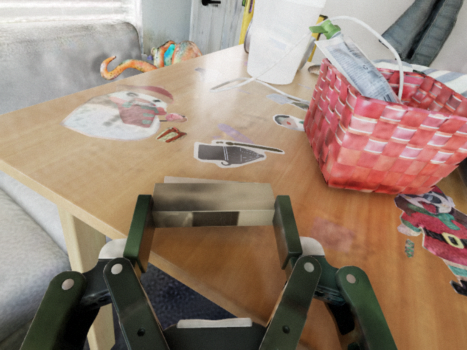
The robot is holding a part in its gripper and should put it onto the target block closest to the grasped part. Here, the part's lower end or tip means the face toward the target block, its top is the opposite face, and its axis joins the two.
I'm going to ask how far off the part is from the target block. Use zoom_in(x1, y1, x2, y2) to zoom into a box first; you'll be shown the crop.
zoom_in(70, 100, 310, 340)
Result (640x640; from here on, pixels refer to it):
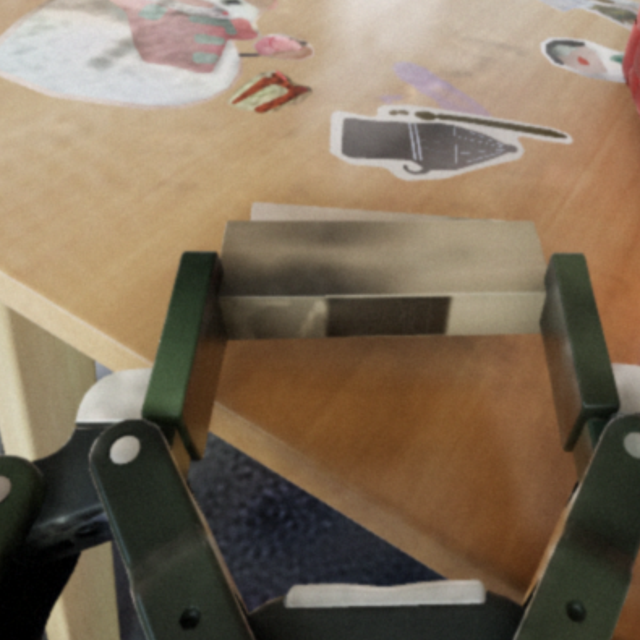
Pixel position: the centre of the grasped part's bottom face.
[384, 298]
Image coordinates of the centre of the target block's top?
[385, 238]
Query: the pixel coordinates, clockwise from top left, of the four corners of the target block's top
[252, 199], [507, 219], [522, 278], [241, 261]
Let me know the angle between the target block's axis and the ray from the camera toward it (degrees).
48
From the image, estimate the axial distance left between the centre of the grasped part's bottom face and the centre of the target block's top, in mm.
6.2
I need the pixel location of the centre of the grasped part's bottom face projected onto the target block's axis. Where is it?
[388, 222]
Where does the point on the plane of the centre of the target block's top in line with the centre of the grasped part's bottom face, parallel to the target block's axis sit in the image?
[380, 315]
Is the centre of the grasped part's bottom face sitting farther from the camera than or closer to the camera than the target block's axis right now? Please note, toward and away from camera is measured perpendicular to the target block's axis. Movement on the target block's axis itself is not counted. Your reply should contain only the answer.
Closer
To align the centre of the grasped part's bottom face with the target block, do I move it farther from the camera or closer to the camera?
Farther
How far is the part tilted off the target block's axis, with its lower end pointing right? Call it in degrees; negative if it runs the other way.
5
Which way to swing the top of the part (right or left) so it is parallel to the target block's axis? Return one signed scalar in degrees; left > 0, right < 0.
-5
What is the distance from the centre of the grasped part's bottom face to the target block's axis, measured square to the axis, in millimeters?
28.4
